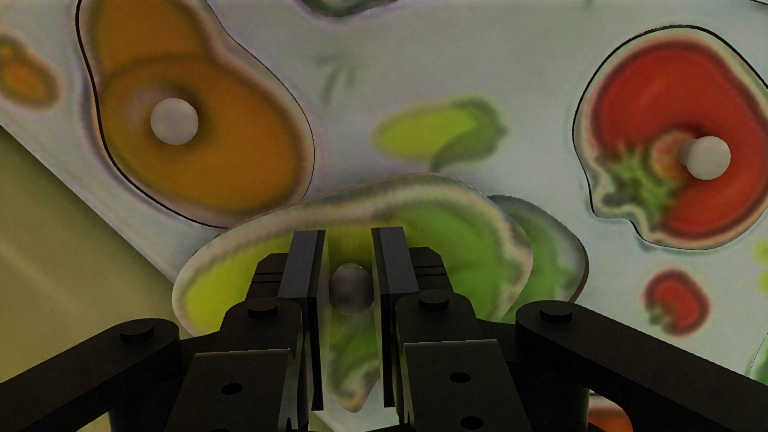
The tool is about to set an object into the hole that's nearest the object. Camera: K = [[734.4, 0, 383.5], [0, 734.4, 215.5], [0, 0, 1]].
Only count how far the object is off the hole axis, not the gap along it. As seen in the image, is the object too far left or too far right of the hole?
Too far left
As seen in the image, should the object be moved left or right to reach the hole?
Right
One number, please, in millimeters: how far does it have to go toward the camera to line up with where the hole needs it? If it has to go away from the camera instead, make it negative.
-15.3 mm
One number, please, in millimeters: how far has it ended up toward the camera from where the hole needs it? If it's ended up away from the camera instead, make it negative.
+15.3 mm
